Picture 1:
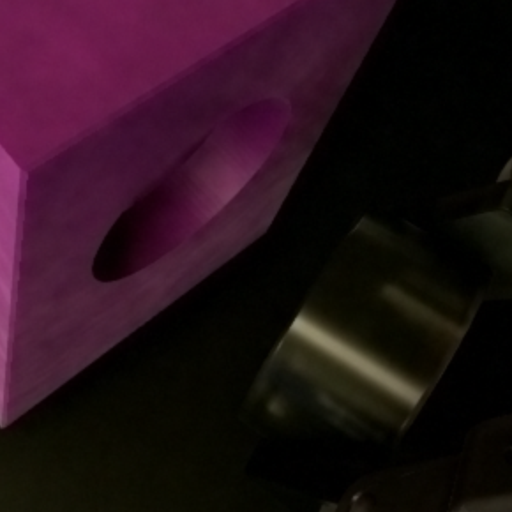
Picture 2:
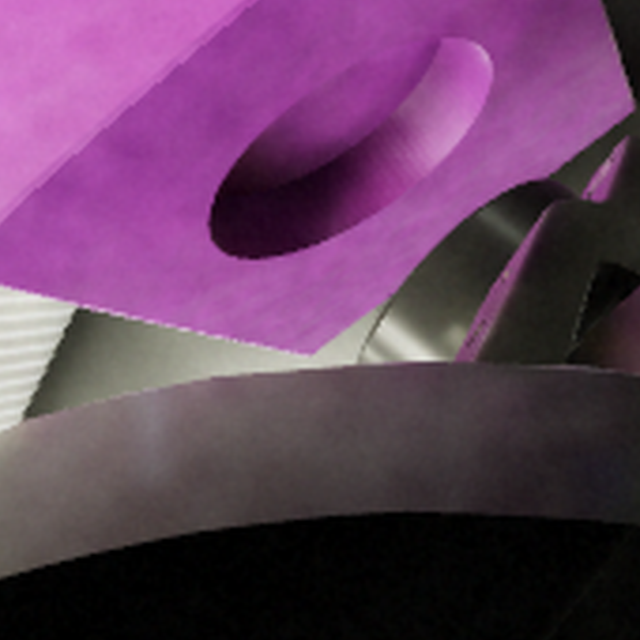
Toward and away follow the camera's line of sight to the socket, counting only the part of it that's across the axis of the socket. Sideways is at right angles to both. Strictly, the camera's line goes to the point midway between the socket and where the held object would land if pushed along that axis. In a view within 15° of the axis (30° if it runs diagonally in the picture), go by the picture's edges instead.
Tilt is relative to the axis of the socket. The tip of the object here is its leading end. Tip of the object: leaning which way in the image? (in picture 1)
Left
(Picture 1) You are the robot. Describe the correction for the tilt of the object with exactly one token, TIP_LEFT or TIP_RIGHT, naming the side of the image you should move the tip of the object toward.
TIP_RIGHT
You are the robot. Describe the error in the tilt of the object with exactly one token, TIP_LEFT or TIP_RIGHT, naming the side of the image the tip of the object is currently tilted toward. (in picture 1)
TIP_LEFT
